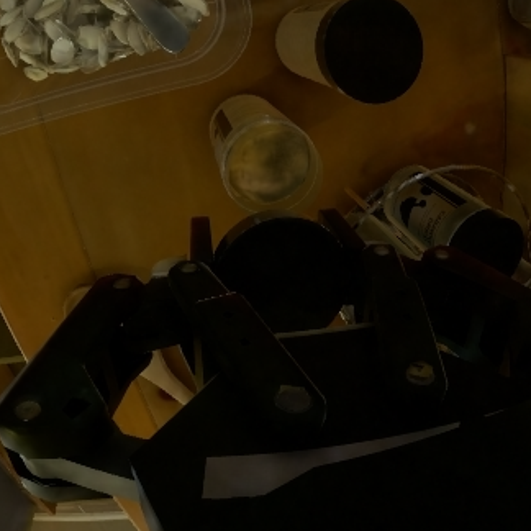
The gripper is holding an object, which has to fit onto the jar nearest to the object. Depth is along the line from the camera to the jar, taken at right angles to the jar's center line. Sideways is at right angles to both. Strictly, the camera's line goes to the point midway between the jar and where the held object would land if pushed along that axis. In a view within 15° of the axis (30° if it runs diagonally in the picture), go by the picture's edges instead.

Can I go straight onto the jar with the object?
No. Swing the object's rear end 5° left and 10° to the far side, pivoting on its leading end. Shift the object 16.8 mm right and 13.5 mm to the near side. Then slide it straight on.
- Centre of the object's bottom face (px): [275, 273]
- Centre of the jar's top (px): [277, 178]
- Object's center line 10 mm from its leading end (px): [282, 284]
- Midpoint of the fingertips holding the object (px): [261, 233]
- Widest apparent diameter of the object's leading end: 132 px
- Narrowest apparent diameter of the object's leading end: 119 px
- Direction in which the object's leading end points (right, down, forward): [-0.05, -0.19, 0.98]
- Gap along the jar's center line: 39.7 mm
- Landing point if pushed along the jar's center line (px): [255, 224]
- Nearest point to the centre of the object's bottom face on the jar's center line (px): [304, 218]
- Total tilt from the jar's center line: 11°
